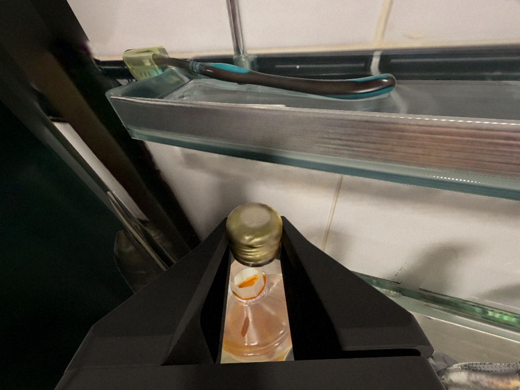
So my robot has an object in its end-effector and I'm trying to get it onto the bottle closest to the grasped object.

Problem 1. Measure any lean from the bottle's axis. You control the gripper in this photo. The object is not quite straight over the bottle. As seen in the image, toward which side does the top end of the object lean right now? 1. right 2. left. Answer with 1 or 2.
1
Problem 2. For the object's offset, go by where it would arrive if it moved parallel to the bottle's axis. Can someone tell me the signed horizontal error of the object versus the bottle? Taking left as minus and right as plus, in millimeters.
+10.7 mm
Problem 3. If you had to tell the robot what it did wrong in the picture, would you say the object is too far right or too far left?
I'd say it's too far right.
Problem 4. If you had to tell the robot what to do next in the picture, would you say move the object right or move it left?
I'd say move it left.
